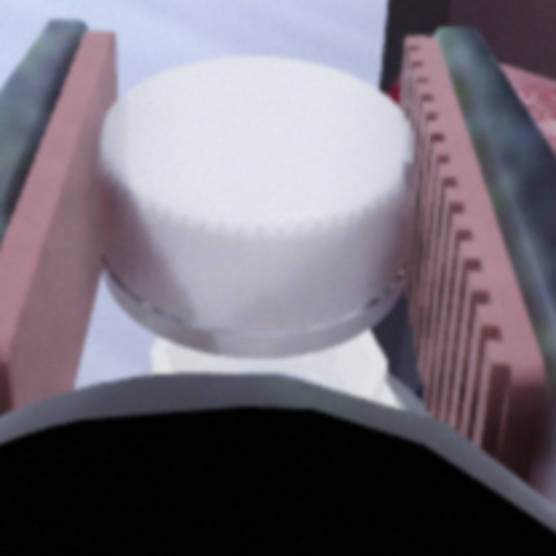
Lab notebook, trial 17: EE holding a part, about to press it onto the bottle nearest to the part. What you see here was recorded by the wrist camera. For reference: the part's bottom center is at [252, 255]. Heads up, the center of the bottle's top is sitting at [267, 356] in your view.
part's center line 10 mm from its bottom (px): [254, 172]

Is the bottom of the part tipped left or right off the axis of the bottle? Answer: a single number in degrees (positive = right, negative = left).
-1
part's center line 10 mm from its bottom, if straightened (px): [252, 183]
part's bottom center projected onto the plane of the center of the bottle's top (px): [252, 344]
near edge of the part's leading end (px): [250, 359]
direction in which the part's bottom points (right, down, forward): [0.02, 0.83, 0.56]

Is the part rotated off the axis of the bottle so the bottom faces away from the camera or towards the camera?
towards

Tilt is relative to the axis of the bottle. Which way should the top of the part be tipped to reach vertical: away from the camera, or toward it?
toward
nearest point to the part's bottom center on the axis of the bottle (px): [269, 267]

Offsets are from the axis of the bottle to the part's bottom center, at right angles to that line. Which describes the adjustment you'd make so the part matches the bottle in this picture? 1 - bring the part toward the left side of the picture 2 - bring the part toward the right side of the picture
2

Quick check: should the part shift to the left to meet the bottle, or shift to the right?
It should shift to the right.
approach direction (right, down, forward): [0.05, 0.72, 0.69]

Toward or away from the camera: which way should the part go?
Toward the camera
